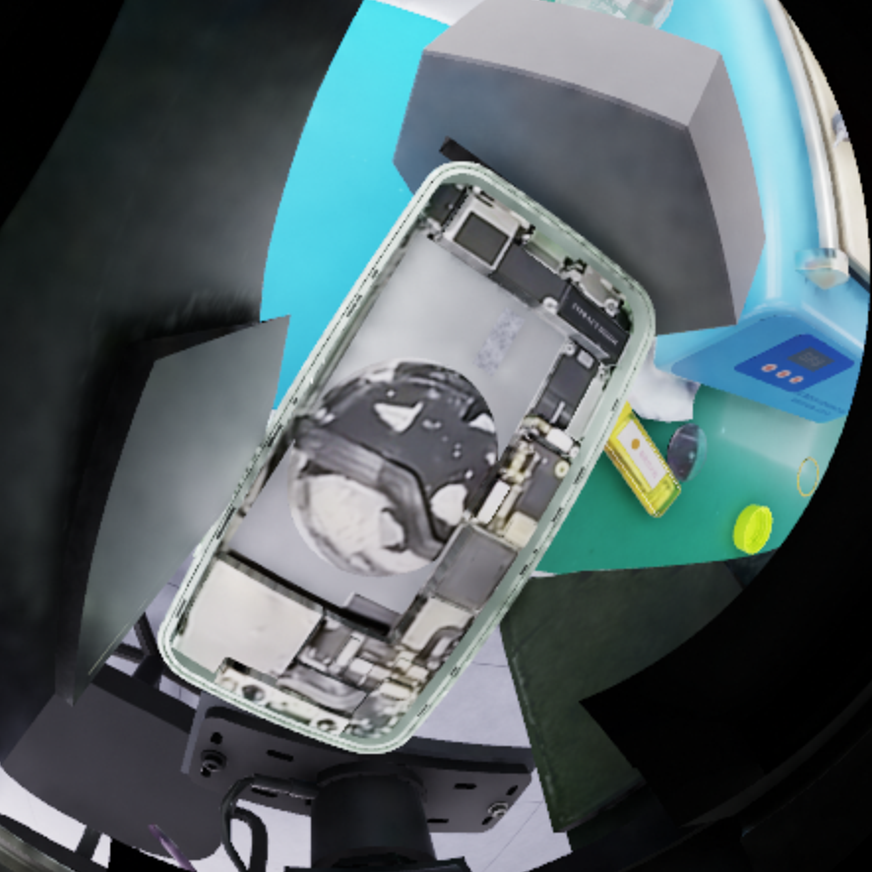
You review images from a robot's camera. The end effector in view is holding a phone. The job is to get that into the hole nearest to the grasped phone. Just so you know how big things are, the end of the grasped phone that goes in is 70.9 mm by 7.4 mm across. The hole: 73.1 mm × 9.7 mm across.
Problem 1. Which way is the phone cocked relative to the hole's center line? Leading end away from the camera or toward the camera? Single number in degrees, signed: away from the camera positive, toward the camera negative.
0

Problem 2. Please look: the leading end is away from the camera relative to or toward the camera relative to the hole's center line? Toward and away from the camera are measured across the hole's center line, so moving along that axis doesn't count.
toward

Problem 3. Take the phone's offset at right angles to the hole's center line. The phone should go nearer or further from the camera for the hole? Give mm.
Further, 8.5 mm.

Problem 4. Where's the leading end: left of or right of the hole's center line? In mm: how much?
4.5 mm right

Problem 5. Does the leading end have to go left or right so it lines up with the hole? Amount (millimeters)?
4.5 mm left

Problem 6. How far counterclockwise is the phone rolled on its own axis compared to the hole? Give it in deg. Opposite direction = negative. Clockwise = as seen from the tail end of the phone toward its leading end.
0

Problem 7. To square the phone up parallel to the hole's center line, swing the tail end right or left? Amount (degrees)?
4 degrees left

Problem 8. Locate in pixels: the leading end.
(564, 231)

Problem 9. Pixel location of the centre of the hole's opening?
(548, 225)

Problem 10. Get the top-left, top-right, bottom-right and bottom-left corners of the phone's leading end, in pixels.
(474, 157), (653, 294), (636, 299), (466, 170)

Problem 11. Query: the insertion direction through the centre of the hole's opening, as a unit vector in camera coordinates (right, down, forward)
[0.58, -0.81, 0.09]

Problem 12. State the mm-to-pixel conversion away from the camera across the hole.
1.8

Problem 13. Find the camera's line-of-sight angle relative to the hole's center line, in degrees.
58

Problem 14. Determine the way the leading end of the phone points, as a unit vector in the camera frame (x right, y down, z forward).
[0.52, -0.85, 0.10]

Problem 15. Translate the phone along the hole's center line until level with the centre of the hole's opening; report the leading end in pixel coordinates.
(571, 220)

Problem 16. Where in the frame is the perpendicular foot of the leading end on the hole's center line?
(541, 234)

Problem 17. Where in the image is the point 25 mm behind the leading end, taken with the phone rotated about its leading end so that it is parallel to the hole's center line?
(515, 305)

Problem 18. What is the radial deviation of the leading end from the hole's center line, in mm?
9.6
